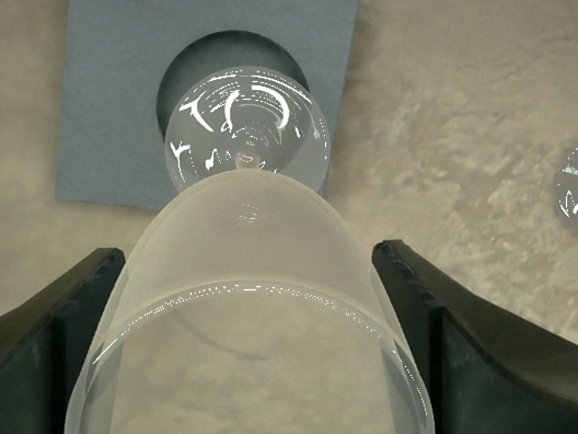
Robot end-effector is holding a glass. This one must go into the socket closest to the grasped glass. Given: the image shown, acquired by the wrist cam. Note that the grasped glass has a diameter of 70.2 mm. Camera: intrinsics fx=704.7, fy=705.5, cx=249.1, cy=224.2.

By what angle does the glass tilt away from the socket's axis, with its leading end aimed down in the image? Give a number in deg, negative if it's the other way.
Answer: -1
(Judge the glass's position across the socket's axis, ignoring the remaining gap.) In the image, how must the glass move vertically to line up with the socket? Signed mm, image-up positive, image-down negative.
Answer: +12.9 mm
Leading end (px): (247, 149)
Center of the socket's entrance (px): (234, 111)
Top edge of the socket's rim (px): (234, 30)
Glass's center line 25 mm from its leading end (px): (247, 162)
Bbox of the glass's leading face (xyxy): [166, 66, 328, 226]
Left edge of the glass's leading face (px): (166, 149)
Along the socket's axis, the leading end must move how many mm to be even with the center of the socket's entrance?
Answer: Unclear when looking along the axis: probably 18 to 52 mm. A look from the side would settle it.
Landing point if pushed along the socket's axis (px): (240, 138)
